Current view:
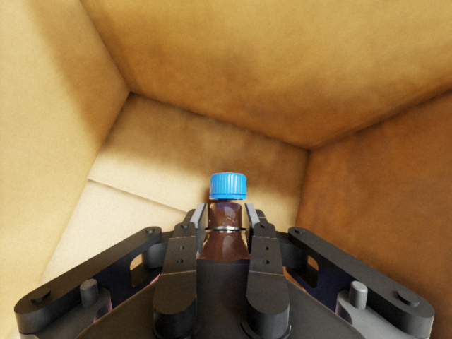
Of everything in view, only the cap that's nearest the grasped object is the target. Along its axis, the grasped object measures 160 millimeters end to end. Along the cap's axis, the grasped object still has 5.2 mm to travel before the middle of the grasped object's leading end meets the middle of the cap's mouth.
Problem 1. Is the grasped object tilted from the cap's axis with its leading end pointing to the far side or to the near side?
Far side
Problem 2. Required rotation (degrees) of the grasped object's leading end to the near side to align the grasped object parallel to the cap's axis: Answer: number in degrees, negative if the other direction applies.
+12
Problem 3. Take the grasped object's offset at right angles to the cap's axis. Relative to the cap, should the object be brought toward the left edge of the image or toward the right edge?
It should be brought toward the right edge.
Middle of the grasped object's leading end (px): (225, 205)
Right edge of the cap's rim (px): (244, 199)
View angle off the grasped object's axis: 78 degrees
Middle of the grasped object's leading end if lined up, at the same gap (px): (227, 205)
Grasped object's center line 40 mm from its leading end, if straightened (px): (225, 258)
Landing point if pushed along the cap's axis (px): (225, 199)
